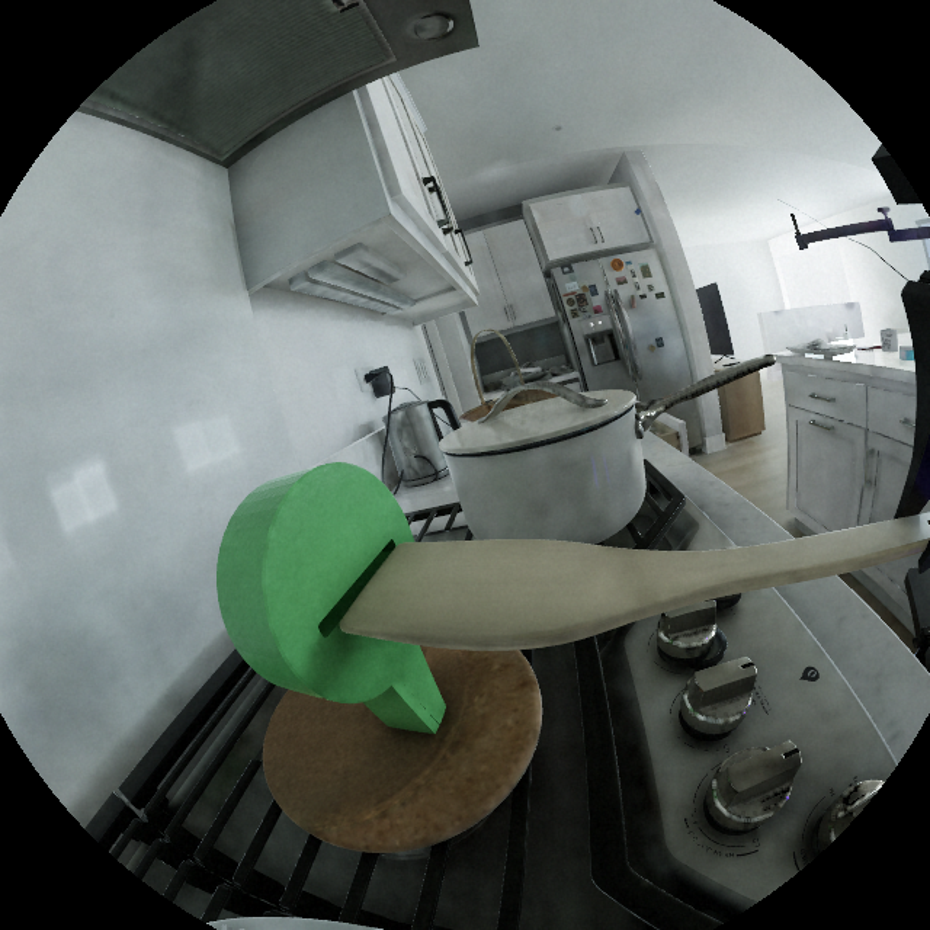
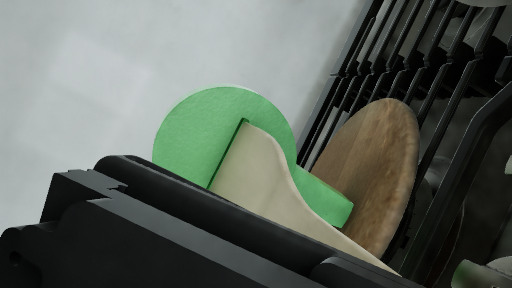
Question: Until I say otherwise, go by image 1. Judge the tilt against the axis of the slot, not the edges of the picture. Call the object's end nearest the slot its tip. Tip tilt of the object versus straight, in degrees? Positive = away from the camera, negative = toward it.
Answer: -7.5°

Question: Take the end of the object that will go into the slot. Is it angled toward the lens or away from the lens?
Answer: Toward the lens

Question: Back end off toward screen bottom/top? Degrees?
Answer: Toward screen bottom, 6.2°

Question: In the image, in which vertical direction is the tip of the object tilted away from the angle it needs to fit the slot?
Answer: Up

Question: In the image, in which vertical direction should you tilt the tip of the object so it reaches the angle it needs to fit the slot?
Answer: Down
